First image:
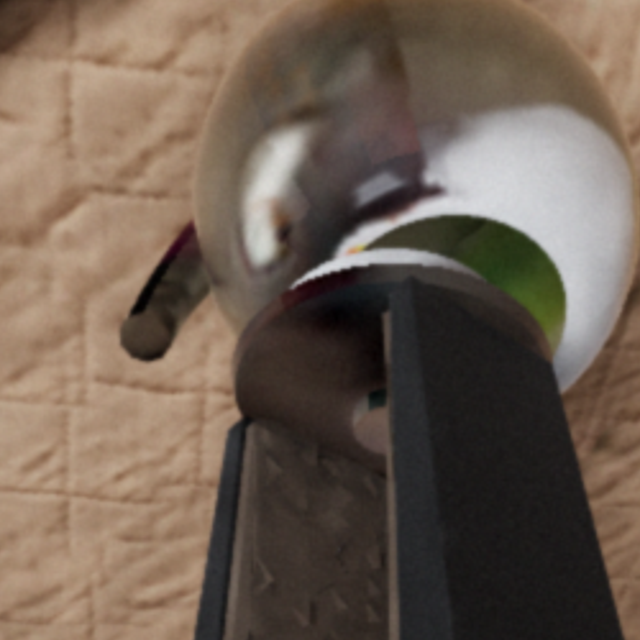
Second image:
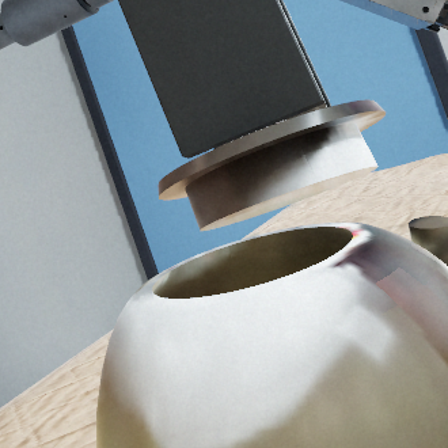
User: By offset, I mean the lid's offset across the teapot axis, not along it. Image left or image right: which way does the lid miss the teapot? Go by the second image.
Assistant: Image right
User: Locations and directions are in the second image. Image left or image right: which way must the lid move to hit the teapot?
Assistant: Image left
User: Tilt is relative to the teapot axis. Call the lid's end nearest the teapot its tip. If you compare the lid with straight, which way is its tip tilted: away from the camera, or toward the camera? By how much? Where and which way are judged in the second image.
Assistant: Toward the camera, 13 degrees
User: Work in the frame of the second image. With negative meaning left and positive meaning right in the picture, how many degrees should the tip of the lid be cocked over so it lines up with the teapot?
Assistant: -3°
